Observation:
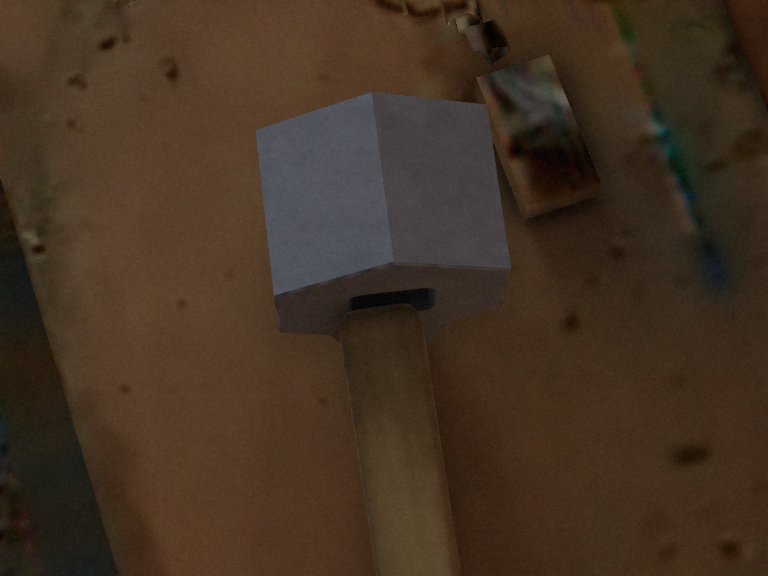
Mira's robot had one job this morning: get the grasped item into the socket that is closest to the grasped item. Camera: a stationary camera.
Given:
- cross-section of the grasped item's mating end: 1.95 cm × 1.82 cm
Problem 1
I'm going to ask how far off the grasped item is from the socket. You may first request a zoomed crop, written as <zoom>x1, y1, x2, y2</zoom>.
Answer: <zoom>170, 176, 570, 576</zoom>
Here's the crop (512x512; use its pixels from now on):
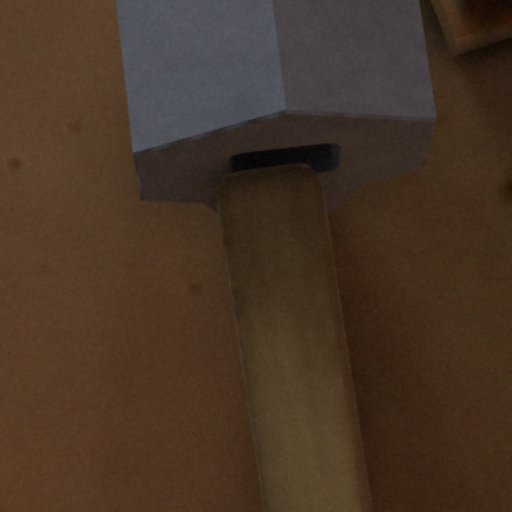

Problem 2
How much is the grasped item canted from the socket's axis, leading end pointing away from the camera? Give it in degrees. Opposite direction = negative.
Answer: 6.6

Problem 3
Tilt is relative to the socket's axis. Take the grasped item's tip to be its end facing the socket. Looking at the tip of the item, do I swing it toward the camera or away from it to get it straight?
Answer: Toward

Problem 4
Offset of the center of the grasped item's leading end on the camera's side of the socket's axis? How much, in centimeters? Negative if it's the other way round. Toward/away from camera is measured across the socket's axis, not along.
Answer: -0.56

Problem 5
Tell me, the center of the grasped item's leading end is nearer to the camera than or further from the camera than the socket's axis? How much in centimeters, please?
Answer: further, 0.56 cm

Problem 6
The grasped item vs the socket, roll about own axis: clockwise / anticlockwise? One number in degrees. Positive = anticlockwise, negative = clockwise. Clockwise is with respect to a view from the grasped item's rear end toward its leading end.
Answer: 0.2

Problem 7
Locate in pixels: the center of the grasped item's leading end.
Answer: (267, 182)

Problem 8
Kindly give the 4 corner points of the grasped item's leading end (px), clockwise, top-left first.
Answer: (218, 172), (315, 158), (314, 192), (220, 205)

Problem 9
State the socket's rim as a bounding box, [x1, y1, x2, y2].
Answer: [227, 141, 342, 183]

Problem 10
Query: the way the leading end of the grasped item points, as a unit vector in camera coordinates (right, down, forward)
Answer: [-0.14, -0.91, 0.39]

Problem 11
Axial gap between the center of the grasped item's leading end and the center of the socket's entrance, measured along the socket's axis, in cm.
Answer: 0.18 cm

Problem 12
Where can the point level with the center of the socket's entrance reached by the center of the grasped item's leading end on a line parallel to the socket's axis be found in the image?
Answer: (266, 173)

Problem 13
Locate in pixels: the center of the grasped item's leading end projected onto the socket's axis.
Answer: (285, 172)
